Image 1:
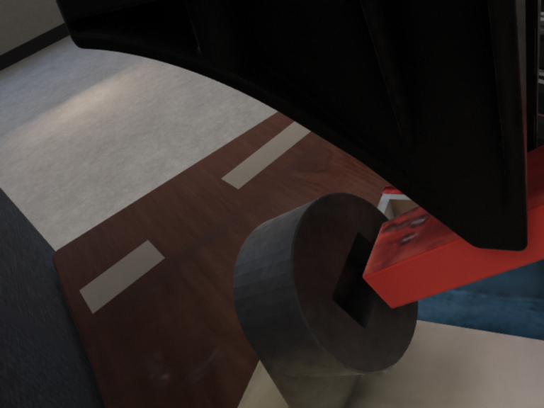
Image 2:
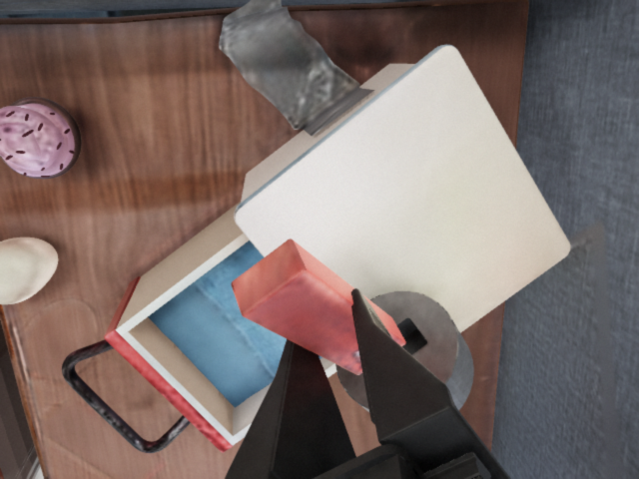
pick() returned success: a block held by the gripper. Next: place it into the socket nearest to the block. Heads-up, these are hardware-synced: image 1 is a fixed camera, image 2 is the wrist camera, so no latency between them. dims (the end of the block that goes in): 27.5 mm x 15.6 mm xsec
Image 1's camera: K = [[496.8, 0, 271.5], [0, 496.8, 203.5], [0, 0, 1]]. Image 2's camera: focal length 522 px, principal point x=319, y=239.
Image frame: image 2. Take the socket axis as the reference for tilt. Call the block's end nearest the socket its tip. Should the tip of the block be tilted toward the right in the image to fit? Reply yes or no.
no
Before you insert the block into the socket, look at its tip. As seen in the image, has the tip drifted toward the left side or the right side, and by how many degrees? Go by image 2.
The right side, 5 degrees
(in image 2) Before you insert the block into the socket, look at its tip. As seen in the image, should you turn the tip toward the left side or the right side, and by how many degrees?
The left side, 5 degrees
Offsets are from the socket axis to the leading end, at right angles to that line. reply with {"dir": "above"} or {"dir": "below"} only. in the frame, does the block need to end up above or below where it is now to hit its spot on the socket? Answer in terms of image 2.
{"dir": "above"}
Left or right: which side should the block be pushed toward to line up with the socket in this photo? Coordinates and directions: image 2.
right
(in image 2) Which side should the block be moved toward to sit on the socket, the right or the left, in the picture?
right
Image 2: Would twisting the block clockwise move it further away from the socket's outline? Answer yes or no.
Yes
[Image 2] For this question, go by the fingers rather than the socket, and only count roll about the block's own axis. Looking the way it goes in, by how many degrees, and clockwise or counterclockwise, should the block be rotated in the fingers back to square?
It should be rotated 6° clockwise back to square.
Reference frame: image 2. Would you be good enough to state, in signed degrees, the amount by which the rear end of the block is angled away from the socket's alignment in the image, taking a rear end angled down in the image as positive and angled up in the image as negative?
+5°
